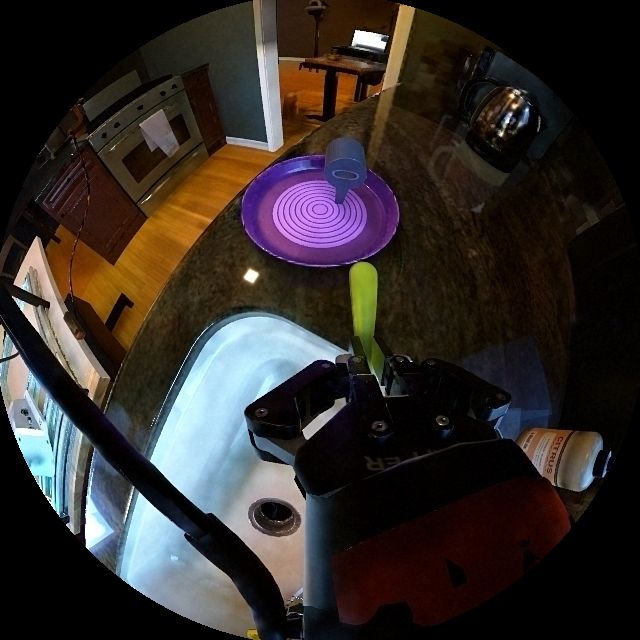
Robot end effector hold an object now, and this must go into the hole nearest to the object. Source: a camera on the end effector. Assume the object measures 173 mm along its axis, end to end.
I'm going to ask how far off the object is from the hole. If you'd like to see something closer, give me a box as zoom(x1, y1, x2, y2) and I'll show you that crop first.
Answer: zoom(200, 110, 470, 380)
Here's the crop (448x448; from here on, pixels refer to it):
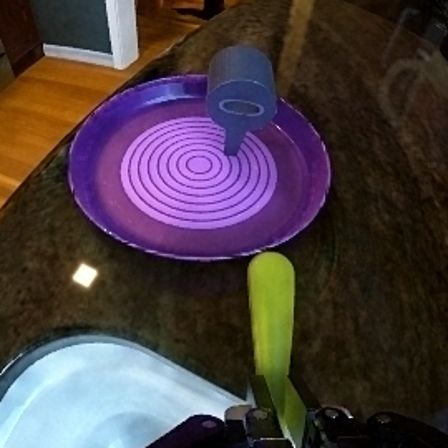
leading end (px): x=270, y=251
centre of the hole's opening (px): x=241, y=107
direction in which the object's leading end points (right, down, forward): [0.01, -1.00, 0.03]
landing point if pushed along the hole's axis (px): x=262, y=107

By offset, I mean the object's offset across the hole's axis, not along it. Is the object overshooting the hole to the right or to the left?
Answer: right

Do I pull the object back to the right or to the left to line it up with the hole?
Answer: left
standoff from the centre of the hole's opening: 113.1 mm
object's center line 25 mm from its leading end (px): x=271, y=302
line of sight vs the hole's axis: 37.7 deg

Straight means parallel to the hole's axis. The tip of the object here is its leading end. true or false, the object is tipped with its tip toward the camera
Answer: true

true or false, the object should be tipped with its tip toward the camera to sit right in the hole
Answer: false
